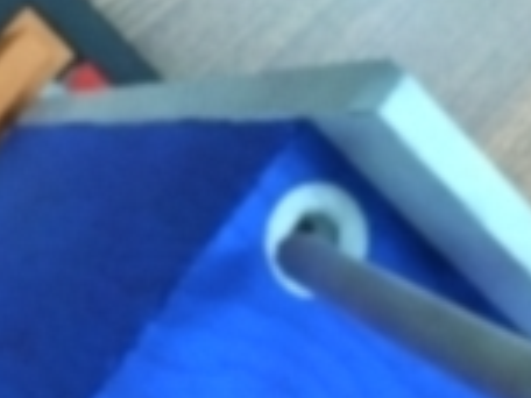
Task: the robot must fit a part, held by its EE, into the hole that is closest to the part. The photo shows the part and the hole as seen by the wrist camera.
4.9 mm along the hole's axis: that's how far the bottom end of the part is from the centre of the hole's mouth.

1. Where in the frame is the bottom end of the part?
(284, 248)
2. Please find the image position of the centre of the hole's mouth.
(317, 240)
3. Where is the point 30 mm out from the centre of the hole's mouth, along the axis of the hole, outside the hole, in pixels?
(422, 256)
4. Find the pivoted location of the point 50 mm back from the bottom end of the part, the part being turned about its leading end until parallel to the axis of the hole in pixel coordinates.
(480, 281)
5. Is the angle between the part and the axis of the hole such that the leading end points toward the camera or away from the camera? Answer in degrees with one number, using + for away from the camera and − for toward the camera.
3
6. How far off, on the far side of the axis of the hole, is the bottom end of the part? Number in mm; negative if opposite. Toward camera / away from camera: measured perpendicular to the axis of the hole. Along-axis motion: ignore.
-8.2
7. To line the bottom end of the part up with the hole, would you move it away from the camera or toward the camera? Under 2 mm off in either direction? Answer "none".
Away
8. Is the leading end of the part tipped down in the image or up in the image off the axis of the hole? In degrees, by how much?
Up, 8°
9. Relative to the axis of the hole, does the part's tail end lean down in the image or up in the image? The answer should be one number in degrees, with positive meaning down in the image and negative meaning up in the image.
8
